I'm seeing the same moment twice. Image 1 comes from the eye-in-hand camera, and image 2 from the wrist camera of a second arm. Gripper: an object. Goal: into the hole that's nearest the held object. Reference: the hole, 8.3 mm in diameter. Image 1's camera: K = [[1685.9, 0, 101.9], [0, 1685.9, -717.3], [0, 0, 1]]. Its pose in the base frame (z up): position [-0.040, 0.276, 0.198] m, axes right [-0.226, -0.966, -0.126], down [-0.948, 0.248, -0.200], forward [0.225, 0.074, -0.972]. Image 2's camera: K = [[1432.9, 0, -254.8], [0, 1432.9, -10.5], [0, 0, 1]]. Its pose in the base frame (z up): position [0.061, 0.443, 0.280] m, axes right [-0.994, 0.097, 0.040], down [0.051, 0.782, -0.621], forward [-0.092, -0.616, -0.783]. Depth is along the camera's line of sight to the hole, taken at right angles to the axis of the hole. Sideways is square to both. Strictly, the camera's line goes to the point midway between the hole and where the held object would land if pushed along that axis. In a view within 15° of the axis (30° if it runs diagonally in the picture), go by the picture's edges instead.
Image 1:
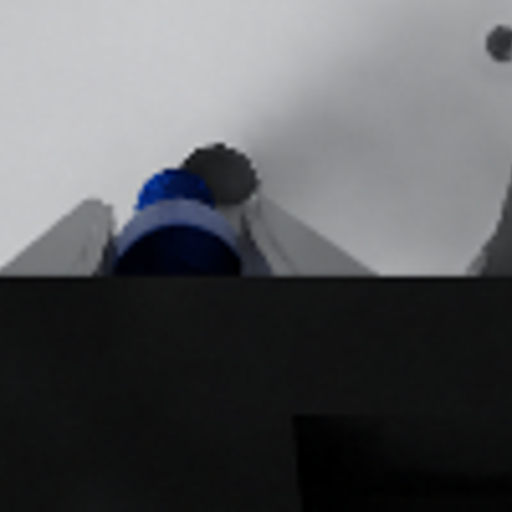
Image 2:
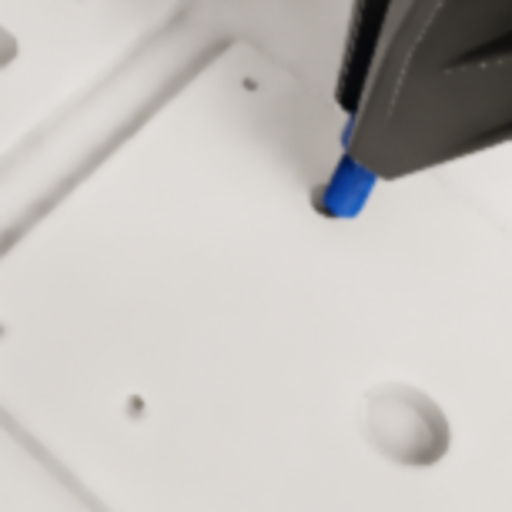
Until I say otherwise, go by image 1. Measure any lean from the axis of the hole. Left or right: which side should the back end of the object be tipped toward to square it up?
Left

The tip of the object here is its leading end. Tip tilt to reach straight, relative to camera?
4° toward the camera.

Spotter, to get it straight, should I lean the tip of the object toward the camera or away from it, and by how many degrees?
Toward the camera, 4°

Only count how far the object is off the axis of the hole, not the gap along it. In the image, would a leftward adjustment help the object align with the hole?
No

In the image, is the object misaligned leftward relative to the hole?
Yes

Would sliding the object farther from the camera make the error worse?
Yes
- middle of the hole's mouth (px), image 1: (218, 191)
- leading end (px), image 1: (175, 211)
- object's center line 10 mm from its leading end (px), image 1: (176, 242)
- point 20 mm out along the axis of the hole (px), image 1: (204, 264)
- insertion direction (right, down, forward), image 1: [0.13, 0.20, 0.97]
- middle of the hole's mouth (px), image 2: (328, 200)
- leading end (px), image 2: (341, 203)
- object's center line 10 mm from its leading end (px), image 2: (355, 175)
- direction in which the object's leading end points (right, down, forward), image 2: [0.00, 0.70, 0.71]
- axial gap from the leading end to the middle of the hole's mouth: 5.3 mm
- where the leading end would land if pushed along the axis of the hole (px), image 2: (332, 216)
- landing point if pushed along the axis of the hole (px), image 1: (179, 193)
